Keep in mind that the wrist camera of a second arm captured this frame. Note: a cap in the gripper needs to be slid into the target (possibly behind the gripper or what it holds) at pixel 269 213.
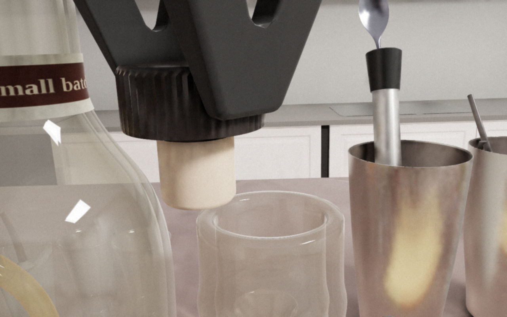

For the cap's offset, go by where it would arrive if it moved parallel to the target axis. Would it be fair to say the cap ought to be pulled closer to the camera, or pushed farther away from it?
pulled
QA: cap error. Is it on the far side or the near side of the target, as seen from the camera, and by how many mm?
Far side, 2.7 mm
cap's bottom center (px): (199, 197)
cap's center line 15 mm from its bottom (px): (194, 126)
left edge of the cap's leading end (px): (161, 199)
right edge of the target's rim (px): (325, 210)
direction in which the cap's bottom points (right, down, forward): [0.02, 0.97, 0.26]
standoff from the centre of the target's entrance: 3.2 mm
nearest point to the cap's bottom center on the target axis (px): (269, 198)
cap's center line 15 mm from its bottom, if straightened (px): (194, 126)
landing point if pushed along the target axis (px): (200, 212)
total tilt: 1°
